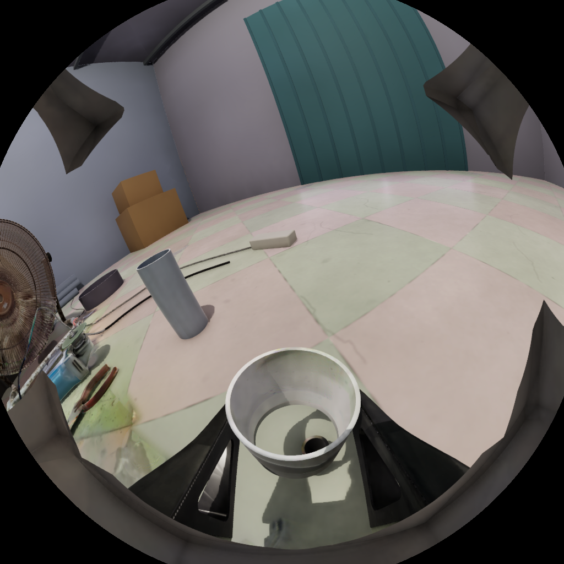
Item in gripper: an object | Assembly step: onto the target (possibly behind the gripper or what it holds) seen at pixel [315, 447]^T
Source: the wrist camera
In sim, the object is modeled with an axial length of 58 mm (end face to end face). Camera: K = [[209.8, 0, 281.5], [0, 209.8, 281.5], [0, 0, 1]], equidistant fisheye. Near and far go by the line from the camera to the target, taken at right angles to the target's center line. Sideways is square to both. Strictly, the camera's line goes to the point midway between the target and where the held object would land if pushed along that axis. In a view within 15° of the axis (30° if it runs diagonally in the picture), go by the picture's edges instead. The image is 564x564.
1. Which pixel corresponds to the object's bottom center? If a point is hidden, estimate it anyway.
[296, 438]
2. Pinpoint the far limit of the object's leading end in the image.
[274, 408]
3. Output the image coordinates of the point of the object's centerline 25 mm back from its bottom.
[295, 424]
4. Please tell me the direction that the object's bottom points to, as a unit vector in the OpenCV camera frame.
[0.08, 0.87, 0.49]
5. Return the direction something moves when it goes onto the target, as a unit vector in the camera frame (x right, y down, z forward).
[0.28, 0.83, 0.48]
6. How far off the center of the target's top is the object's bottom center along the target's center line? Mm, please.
Can't tell exactly at this size: roughly 9 to 25 mm. A closer look would help.
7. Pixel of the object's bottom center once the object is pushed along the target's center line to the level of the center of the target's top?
[300, 443]
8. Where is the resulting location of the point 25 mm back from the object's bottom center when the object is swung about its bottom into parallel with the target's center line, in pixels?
[285, 426]
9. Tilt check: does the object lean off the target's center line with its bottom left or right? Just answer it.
left
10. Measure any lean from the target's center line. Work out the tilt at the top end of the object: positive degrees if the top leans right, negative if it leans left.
+10.1°
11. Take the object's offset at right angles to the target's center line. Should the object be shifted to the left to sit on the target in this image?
No
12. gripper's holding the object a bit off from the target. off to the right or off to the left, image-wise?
to the left
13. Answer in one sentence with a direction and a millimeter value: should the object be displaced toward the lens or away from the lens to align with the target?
It should be displaced 8.4 mm toward the lens.
